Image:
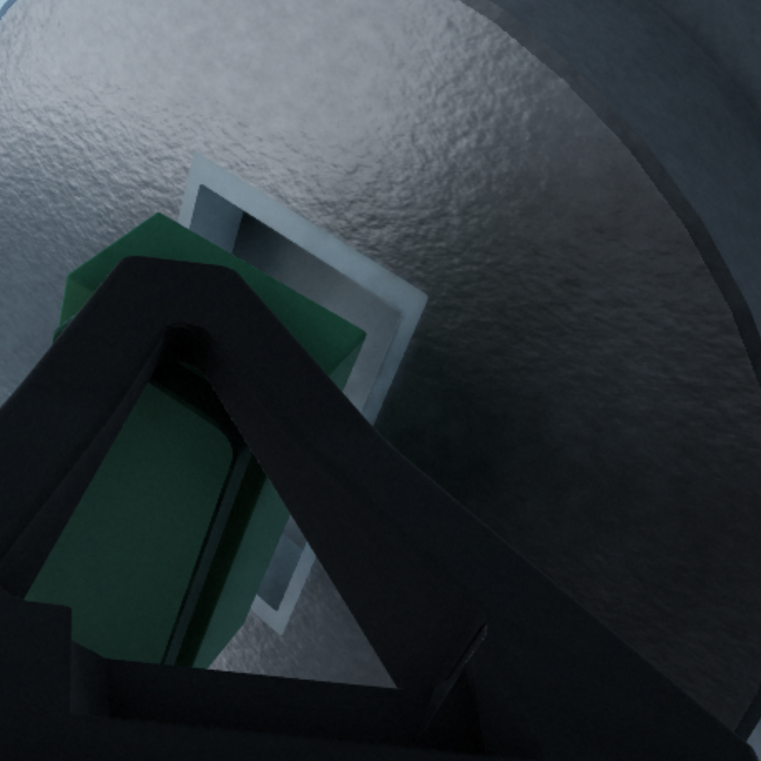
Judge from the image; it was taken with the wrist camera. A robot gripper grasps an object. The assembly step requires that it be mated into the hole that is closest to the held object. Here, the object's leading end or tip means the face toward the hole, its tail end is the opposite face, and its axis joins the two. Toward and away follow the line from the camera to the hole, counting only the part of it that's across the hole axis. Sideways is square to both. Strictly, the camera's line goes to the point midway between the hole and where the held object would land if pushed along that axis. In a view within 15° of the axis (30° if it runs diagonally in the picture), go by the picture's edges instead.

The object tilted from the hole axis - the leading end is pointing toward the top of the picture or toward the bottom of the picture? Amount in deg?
7° up
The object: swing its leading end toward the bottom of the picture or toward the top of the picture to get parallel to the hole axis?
Down
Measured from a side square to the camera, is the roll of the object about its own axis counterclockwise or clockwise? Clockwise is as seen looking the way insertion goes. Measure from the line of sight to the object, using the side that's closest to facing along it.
Counterclockwise
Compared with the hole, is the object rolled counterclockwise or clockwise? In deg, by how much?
1° clockwise
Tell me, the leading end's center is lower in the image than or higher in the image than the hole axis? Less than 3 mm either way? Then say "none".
none
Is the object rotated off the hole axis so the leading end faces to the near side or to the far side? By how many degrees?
2° to the far side
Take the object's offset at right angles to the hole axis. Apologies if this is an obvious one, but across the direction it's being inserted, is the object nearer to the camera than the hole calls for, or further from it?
nearer
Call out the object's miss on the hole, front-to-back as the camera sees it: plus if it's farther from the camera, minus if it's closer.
-8.3 mm
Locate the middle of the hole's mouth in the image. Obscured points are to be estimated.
(241, 412)
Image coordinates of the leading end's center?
(204, 435)
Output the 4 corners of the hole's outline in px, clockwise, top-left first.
(200, 182), (403, 312), (277, 612), (127, 483)
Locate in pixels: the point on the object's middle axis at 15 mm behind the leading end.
(144, 494)
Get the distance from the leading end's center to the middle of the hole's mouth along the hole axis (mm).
15.4
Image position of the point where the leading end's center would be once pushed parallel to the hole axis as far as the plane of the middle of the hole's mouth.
(268, 390)
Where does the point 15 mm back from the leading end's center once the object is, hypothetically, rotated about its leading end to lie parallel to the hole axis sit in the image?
(134, 485)
